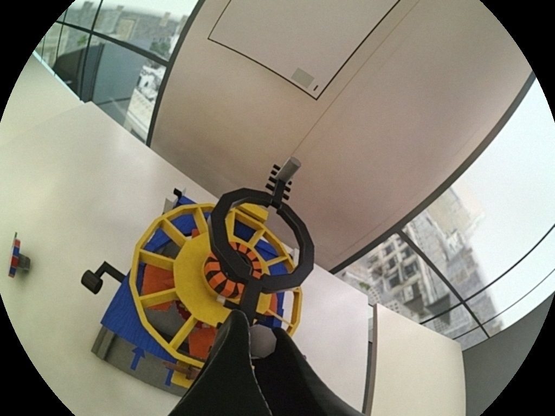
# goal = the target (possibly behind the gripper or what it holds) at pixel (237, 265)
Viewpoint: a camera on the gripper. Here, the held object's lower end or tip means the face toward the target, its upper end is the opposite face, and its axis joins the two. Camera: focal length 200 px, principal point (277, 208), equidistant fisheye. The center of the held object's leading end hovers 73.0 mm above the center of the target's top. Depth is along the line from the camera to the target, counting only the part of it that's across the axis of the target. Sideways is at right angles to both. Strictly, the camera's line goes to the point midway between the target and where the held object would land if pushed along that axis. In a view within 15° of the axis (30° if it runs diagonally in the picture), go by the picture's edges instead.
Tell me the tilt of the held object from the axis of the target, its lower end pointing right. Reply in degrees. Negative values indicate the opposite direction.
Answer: 0

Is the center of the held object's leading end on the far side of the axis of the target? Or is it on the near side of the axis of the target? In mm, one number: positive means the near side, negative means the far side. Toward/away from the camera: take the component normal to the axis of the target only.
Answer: 14.4
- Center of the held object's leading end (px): (263, 238)
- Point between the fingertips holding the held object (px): (249, 329)
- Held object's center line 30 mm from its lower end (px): (285, 215)
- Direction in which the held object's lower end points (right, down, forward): [-0.53, 0.61, 0.59]
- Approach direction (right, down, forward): [-0.52, 0.61, 0.59]
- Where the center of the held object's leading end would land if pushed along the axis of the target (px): (229, 274)
